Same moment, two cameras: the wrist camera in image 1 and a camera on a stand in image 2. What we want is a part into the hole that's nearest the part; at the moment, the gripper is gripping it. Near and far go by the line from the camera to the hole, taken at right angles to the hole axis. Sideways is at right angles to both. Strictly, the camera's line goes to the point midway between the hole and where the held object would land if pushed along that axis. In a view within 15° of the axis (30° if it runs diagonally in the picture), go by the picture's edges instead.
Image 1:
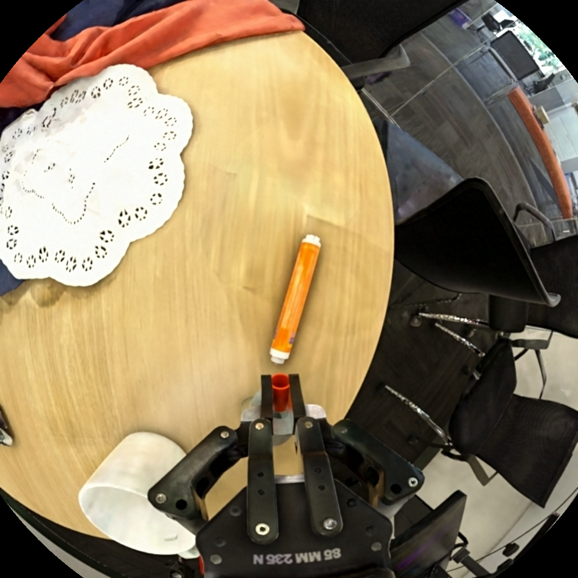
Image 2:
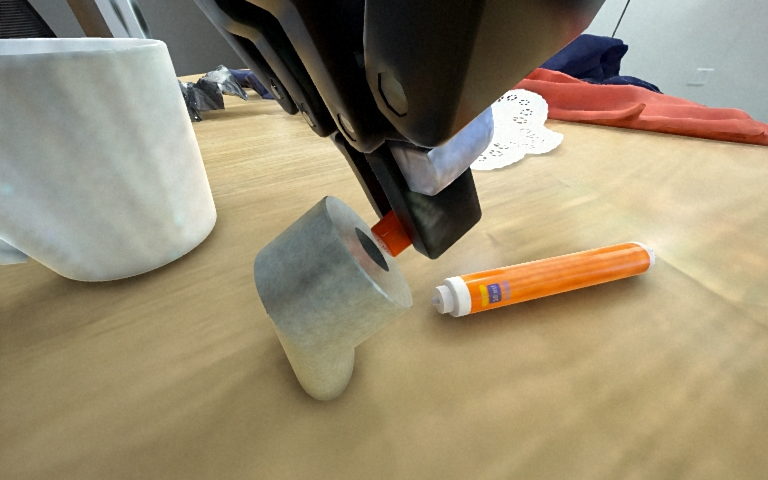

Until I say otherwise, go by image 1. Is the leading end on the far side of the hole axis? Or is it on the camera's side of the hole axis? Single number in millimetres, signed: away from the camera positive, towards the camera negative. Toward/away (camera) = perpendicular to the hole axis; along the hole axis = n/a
0
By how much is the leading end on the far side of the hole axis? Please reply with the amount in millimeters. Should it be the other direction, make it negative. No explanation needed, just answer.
0
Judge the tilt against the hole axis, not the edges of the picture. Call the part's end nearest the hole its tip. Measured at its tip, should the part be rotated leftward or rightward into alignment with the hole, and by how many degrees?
Leftward, 19.5°
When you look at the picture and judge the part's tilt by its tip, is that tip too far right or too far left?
The tip is too far right.
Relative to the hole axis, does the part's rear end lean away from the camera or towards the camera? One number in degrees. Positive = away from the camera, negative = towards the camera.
+1.1
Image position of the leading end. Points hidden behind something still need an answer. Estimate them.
(279, 407)
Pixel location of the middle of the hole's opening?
(278, 409)
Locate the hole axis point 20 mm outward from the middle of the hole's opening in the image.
(287, 396)
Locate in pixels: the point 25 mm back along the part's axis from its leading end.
(280, 383)
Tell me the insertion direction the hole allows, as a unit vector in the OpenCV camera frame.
[-0.33, 0.79, 0.52]
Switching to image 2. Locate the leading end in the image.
(381, 243)
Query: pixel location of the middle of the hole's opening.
(372, 249)
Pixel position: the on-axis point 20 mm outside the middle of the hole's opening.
(425, 208)
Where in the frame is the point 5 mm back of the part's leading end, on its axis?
(393, 233)
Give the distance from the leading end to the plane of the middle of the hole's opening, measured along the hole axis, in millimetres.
3 mm
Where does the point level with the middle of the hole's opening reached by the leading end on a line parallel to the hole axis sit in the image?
(373, 250)
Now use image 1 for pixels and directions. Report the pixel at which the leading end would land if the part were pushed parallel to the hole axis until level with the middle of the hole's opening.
(278, 408)
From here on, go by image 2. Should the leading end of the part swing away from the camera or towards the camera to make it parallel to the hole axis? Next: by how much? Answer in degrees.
Away, 19.4°
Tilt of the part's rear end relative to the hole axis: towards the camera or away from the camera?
Away
